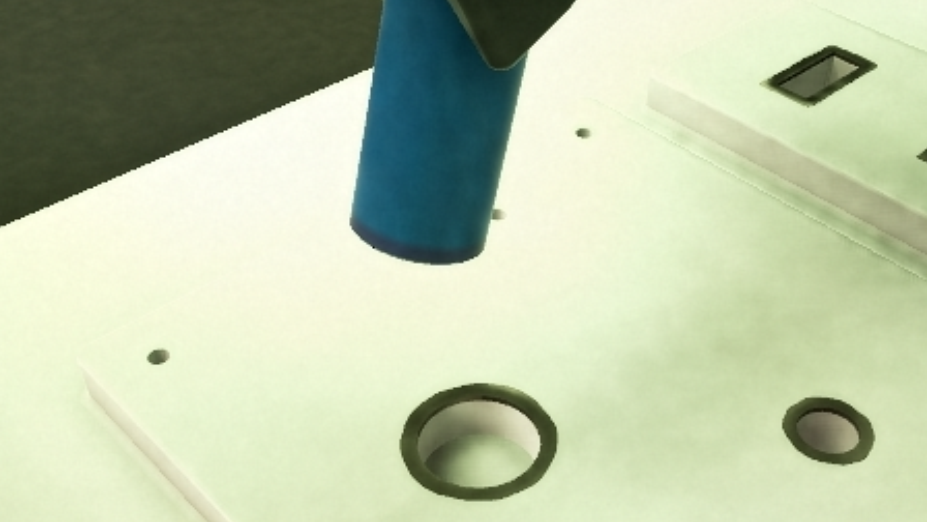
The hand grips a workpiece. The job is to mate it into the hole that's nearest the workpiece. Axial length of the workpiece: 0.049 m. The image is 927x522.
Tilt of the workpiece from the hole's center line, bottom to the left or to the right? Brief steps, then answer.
Bottom at (417, 235)
20 mm back along its center line: (449, 69)
If it were straight, that would be at (407, 82)
The difference has a component of 42.3 px to the right
At about 9.39 px/mm, that's 42.3 / 9.39 = 4.5 mm
Its rear end leans asin(4.5 / 20) = 13° that way, so its bottom points to the left
=> Left
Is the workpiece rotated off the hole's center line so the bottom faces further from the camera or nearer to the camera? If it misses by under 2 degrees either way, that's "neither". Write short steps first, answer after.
If it were straight, the workpiece would be seen about 53° from end-on
It's seen about 66° from end-on
Its rear end leans 66 - 53 = 13° further from the camera, so its bottom points nearer to the camera
=> Nearer
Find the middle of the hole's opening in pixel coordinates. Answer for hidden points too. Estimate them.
(478, 440)
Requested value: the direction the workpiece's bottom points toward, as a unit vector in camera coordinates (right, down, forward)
[-0.22, 0.84, 0.49]
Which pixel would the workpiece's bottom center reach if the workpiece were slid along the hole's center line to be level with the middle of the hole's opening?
(430, 439)
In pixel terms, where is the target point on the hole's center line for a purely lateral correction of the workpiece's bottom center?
(474, 235)
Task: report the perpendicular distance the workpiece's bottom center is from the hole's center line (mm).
6.7 mm
